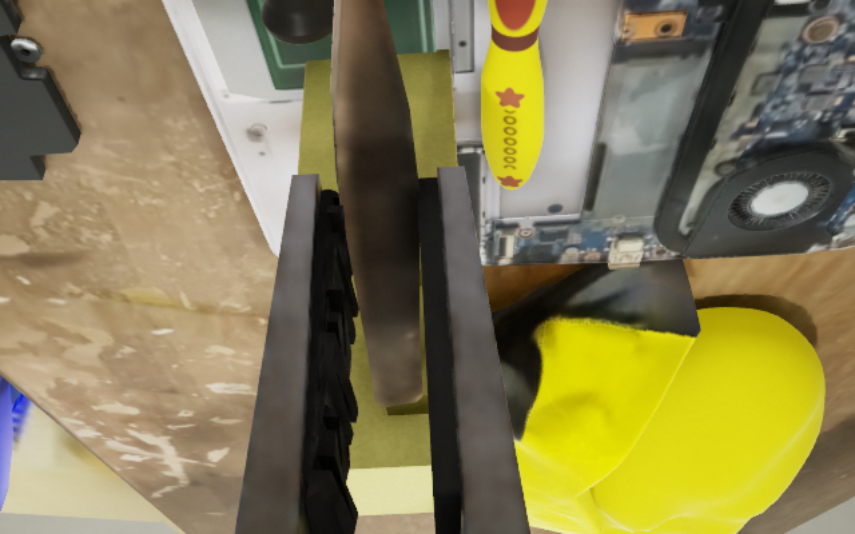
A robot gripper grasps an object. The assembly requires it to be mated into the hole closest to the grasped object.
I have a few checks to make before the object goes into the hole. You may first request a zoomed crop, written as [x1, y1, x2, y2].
[340, 310, 490, 460]
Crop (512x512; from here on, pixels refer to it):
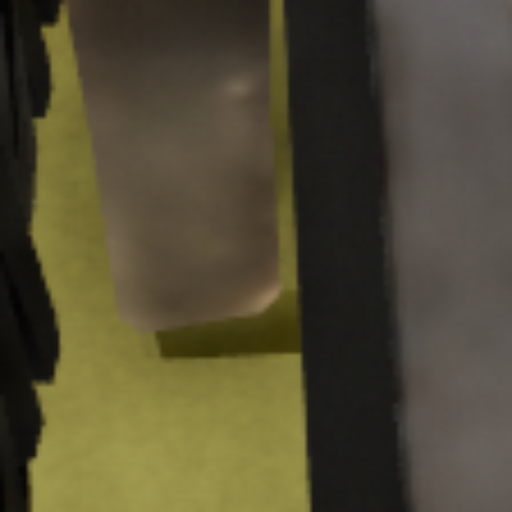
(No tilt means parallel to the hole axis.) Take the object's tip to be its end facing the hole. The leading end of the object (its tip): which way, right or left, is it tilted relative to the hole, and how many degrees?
Left, 4°
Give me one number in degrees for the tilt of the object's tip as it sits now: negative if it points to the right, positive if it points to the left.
+4°
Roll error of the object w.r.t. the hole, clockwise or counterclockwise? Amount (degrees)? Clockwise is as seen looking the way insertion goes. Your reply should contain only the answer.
counterclockwise, 9°
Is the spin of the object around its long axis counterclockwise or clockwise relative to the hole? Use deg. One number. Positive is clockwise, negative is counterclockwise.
-9
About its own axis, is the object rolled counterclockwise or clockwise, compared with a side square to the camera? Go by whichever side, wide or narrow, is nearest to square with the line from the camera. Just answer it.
counterclockwise
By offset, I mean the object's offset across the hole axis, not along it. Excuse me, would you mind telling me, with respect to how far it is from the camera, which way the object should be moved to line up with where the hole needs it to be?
Nearer the camera
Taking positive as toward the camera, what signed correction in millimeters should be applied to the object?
+1.0 mm
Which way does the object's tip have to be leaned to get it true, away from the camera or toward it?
Away
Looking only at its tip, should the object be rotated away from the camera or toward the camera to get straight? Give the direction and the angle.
Away from the camera, 6°
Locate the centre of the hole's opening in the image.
(236, 323)
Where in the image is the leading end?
(198, 308)
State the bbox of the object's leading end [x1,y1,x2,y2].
[122, 280, 275, 336]
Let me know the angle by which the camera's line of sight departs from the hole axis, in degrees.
21°
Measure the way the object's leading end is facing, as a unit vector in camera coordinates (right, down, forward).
[0.02, 0.62, 0.79]
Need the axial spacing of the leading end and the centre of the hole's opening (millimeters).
1.5 mm
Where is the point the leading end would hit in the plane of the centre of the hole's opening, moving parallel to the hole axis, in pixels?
(201, 316)
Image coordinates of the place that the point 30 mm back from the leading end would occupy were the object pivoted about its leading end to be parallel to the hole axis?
(145, 94)
